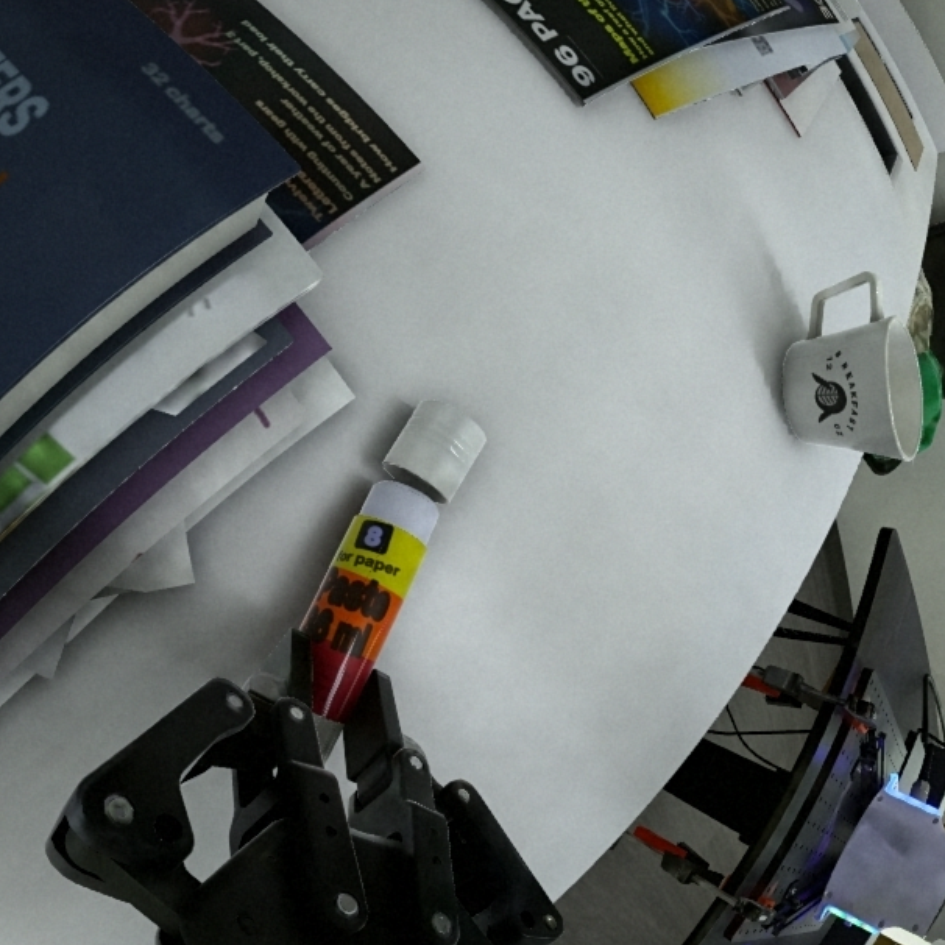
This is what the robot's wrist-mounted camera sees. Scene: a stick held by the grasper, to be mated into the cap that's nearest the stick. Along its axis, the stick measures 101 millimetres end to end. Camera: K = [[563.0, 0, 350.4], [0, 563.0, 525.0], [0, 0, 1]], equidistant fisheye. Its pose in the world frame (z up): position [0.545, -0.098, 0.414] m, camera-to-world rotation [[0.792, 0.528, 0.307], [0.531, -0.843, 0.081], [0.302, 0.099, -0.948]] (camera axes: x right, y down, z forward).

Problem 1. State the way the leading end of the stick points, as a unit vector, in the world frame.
[-0.06, 0.98, -0.16]
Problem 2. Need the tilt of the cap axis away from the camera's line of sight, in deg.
78 deg
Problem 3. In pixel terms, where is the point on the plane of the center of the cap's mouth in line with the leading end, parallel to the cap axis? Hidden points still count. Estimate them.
(415, 484)
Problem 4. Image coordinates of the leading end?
(408, 496)
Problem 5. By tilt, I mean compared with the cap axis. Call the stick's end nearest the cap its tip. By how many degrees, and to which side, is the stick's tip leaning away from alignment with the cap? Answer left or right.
6 degrees, left
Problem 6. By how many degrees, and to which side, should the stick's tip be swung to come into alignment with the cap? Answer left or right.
6 degrees, right
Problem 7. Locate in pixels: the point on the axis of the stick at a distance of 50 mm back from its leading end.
(350, 619)
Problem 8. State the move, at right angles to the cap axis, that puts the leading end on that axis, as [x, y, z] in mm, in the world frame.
[-0.4, 0.0, 0.3]
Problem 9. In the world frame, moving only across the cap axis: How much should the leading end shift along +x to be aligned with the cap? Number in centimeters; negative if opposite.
0.0
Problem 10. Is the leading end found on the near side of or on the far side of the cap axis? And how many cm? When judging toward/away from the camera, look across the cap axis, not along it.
Can't tell exactly from this view: somewhere between 0.2 cm to the near side and 1.0 cm to the far side. A closer look or another angle would help.
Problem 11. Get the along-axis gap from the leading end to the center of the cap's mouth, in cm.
0.5 cm
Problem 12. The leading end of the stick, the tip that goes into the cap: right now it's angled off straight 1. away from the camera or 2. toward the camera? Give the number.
1
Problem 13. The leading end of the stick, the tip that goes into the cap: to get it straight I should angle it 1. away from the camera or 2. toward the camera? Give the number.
2
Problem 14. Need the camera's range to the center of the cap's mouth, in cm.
20.9 cm
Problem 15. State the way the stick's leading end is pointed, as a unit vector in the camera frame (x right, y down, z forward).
[0.43, -0.88, 0.22]
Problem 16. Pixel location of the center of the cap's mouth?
(415, 483)
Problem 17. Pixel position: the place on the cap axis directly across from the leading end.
(407, 495)
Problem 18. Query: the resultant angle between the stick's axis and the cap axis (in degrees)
10 deg
